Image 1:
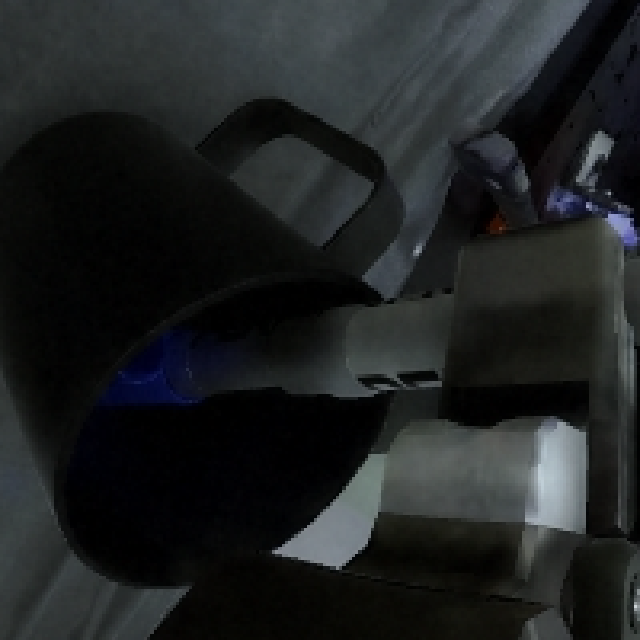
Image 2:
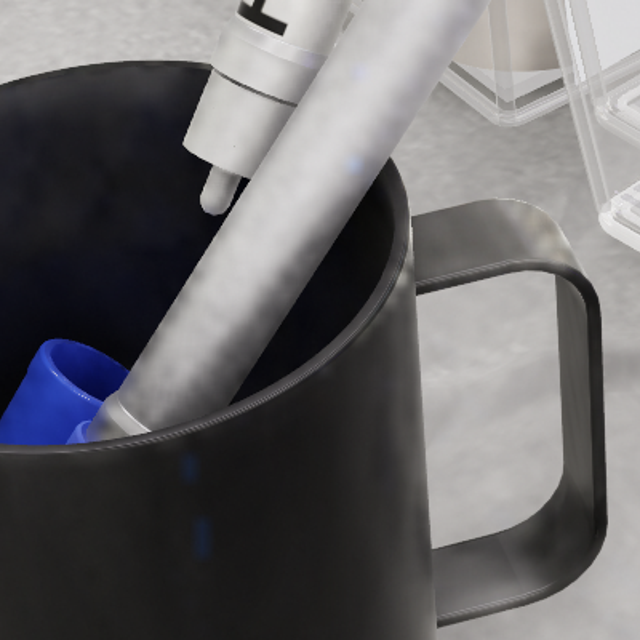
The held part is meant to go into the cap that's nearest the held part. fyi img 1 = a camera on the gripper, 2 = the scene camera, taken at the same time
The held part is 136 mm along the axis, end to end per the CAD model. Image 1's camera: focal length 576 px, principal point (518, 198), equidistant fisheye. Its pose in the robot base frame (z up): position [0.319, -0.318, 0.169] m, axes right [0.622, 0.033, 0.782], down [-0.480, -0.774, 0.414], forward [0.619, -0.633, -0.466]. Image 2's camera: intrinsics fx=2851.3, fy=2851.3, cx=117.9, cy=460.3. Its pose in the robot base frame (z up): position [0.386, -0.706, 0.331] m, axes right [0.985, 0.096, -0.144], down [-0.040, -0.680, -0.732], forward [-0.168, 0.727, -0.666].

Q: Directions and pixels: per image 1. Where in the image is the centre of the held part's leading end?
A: (268, 359)
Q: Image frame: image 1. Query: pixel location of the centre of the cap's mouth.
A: (138, 341)
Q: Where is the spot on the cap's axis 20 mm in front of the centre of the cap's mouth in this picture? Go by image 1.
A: (202, 336)
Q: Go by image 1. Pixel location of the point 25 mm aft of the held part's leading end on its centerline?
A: (368, 349)
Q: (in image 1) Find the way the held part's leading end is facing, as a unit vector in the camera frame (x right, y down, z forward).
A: [-0.90, 0.22, 0.37]
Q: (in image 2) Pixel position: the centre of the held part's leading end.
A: (209, 213)
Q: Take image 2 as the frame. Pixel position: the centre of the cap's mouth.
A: (97, 375)
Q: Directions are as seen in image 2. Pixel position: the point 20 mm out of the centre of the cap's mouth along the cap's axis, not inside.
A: (166, 260)
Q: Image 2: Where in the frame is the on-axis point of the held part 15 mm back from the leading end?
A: (252, 110)
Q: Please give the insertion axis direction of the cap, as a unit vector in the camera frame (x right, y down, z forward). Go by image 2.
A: [-0.48, 0.78, 0.40]
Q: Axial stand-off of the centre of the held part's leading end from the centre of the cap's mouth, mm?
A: 31 mm
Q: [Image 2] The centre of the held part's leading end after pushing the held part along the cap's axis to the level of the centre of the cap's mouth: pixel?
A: (96, 399)
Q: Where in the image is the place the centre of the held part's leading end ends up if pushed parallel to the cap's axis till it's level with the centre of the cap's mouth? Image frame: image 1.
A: (159, 364)
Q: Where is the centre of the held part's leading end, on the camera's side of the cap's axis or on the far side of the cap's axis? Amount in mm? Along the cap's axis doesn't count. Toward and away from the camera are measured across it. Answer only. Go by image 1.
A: 6 mm to the far side
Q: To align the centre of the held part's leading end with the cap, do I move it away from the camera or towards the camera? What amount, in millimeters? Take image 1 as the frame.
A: 6 mm towards
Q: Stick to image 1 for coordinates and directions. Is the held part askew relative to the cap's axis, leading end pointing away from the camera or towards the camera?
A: Away
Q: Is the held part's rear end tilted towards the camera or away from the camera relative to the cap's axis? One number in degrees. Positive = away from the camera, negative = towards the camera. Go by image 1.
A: -11
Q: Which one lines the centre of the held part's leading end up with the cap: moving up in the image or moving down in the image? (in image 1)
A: Up
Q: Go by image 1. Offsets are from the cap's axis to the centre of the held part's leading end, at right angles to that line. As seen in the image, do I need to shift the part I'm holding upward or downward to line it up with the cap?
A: upward
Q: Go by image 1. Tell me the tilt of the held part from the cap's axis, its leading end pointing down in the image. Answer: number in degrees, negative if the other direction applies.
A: 1
